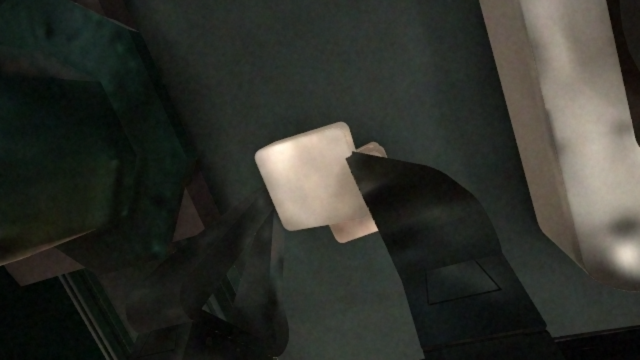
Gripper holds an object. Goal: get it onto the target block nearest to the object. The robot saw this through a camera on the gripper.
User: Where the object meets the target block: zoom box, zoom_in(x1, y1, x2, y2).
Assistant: zoom_in(230, 20, 490, 280)
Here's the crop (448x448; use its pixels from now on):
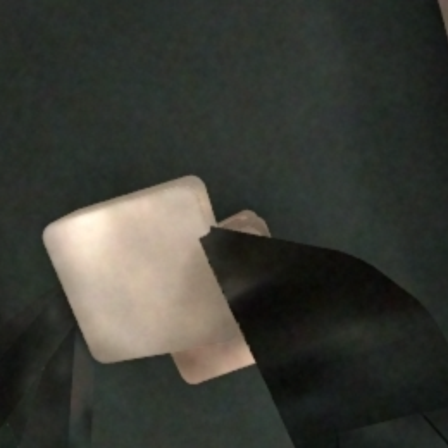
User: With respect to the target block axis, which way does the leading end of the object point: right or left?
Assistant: Left
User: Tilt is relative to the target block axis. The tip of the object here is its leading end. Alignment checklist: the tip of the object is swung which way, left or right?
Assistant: left
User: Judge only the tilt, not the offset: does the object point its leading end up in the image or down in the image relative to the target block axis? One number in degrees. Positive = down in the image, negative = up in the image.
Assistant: -2.7
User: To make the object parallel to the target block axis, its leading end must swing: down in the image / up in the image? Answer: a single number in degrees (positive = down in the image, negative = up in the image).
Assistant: 2.7
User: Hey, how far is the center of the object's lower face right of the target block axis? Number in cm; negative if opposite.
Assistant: -1.8
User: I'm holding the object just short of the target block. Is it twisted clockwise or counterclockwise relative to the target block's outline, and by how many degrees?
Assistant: Clockwise, 10.6 degrees.
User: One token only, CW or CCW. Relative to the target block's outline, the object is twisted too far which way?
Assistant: CW
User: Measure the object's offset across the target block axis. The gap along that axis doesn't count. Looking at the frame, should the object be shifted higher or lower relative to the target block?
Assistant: Lower
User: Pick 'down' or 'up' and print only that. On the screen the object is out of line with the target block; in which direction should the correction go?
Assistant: down
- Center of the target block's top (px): (218, 311)
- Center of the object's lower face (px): (154, 260)
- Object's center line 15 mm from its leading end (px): (144, 276)
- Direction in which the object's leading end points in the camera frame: [0.16, -0.31, 0.94]
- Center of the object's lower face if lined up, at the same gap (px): (214, 319)
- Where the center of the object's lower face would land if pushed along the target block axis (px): (161, 255)
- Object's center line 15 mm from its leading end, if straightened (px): (137, 273)
